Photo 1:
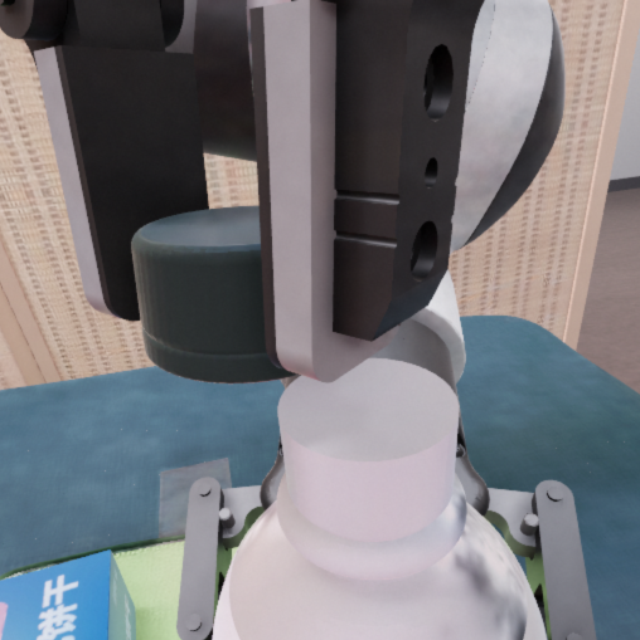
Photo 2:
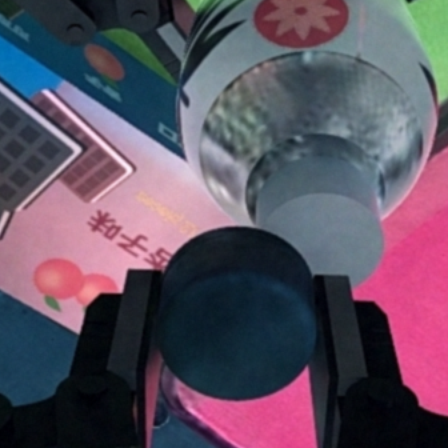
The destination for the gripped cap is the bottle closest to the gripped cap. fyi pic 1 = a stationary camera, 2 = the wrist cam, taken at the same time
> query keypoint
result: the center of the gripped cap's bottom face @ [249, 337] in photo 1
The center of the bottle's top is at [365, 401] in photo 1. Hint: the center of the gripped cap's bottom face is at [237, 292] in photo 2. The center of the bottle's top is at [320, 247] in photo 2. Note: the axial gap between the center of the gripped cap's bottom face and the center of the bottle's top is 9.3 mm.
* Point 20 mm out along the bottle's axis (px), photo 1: [362, 277]
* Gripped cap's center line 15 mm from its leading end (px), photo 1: [242, 241]
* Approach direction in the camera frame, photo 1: [0.10, 0.87, 0.49]
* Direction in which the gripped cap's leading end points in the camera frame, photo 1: [0.05, 0.90, 0.43]
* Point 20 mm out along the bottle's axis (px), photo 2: [326, 306]
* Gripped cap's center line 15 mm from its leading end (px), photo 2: [236, 333]
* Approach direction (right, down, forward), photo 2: [-0.01, -0.57, 0.82]
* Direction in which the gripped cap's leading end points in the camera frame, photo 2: [-0.01, -0.50, 0.87]
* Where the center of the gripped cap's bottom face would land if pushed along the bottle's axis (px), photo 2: [237, 265]
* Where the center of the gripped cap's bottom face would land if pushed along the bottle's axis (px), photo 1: [257, 387]
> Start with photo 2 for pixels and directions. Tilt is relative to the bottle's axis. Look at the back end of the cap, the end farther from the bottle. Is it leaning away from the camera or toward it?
Toward it
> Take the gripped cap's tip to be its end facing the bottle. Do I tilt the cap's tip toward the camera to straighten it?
Yes.
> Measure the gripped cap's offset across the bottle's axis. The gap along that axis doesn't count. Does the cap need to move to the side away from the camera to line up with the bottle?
No
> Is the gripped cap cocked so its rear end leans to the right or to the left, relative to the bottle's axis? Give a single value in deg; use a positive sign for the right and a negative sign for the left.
0
